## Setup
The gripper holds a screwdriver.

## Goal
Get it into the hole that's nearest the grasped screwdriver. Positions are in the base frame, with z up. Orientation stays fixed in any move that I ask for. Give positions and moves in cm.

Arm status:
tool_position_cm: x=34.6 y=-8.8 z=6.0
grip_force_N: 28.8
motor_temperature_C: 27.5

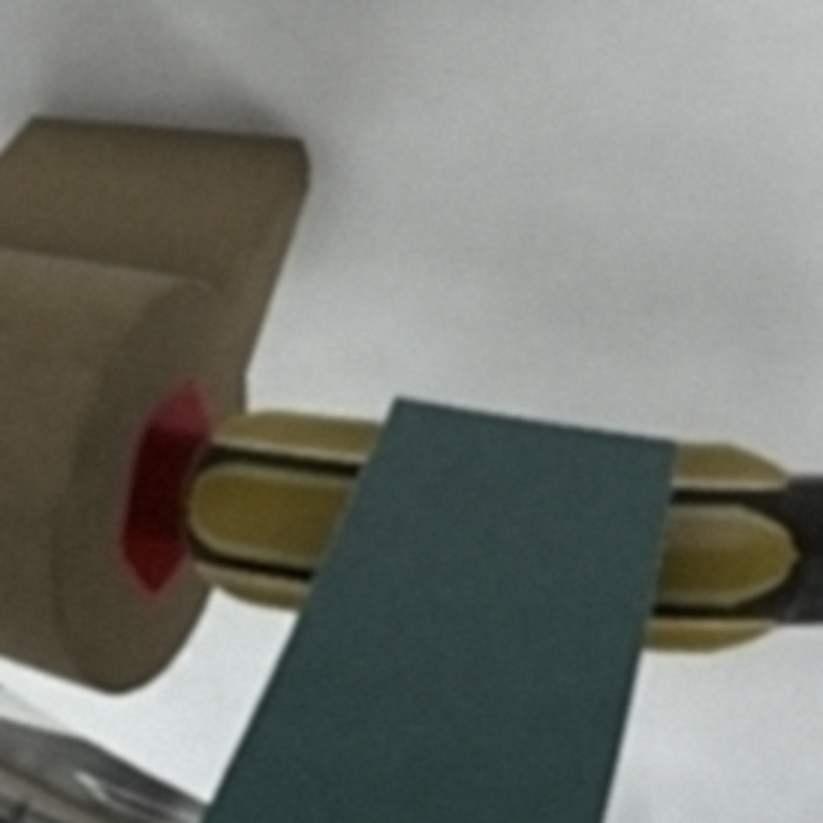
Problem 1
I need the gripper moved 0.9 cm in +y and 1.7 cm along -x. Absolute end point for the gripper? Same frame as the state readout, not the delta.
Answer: x=32.9 y=-7.9 z=6.0

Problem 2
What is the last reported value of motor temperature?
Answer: 27.5 C
